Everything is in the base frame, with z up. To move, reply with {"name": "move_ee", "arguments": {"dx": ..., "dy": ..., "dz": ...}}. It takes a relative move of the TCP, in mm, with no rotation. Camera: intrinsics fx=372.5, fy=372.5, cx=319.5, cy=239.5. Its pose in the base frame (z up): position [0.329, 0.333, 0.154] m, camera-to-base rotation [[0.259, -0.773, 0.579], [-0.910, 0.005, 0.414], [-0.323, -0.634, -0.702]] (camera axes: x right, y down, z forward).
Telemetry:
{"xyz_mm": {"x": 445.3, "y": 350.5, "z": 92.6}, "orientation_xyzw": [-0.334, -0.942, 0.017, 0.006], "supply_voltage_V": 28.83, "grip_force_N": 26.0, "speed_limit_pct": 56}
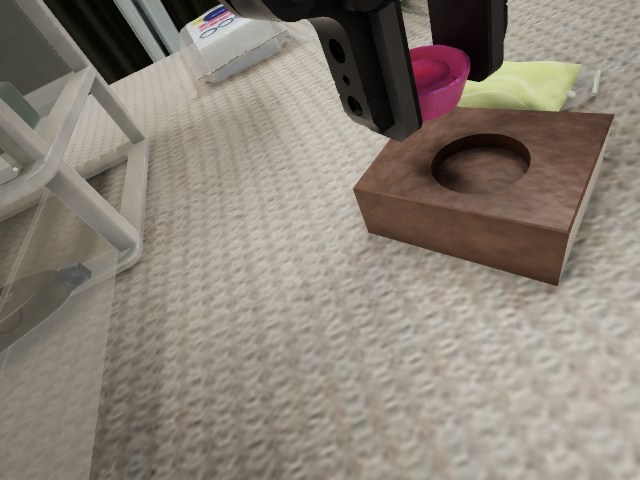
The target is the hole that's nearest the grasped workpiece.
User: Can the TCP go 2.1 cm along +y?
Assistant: {"name": "move_ee", "arguments": {"dx": 0.0, "dy": 21.0, "dz": 0.0}}
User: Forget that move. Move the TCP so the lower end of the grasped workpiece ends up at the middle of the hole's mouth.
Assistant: {"name": "move_ee", "arguments": {"dx": -5.1, "dy": -17.0, "dz": -24.6}}
